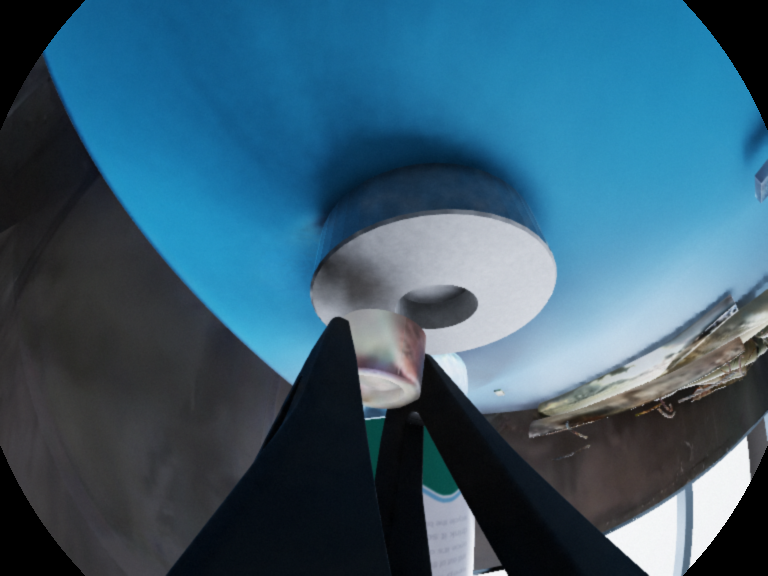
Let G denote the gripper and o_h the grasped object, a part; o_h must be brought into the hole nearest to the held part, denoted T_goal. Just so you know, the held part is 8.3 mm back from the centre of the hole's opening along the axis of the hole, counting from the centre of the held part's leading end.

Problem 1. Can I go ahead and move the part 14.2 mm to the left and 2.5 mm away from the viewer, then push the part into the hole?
Not yet. That move goes the wrong way. Swing the part's tail end 8° to the right and 6° away from the viewer, pivoting on its leading end. Shift the part 14.2 mm to the right and 2.5 mm away from the viewer. Then guide it straight in.

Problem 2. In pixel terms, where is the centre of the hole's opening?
[436, 309]

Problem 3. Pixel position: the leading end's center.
[382, 335]

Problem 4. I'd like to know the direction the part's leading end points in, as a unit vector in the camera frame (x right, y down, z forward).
[0.16, -0.75, 0.65]

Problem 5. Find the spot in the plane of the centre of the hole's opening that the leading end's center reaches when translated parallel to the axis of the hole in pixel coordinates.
[382, 307]
